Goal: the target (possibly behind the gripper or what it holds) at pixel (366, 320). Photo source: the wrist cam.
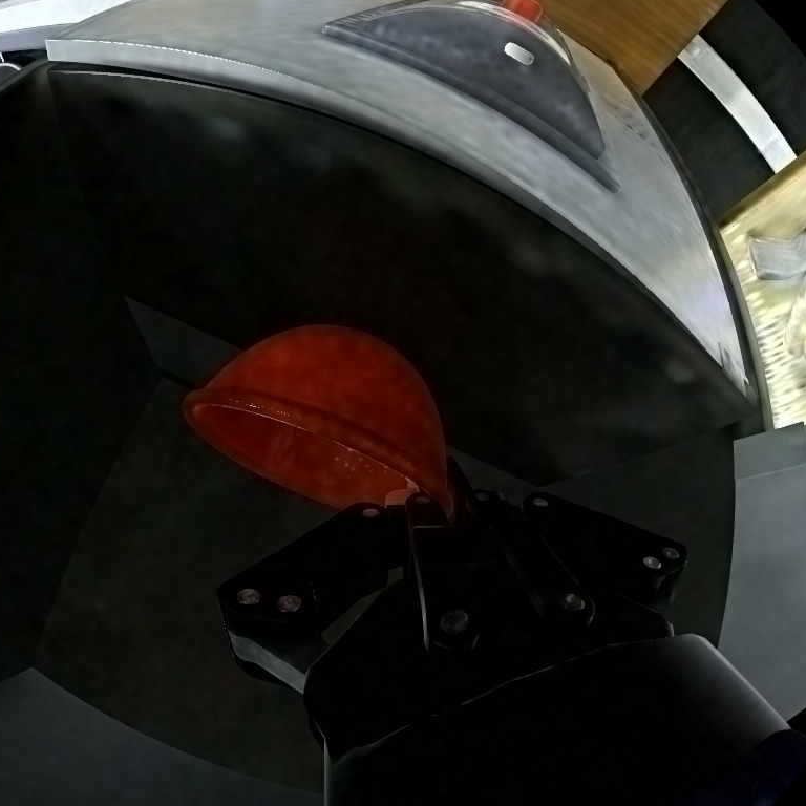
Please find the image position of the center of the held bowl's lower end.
[355, 365]

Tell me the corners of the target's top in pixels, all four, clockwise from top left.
[45, 69], [760, 413], [538, 487], [123, 295]

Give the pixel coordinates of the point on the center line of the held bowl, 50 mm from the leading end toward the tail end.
[311, 471]

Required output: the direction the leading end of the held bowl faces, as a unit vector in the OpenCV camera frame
[0.34, -0.86, 0.38]

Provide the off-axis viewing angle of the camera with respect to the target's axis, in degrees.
55°

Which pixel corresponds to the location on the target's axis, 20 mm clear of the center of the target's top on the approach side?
[347, 362]

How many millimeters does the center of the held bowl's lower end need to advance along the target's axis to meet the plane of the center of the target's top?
4.2 mm

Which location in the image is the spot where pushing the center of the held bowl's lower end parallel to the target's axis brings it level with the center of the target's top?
[358, 358]

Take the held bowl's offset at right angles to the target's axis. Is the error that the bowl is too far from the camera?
Yes

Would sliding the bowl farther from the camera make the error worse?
Yes

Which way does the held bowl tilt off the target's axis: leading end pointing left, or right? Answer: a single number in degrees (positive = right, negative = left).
-1
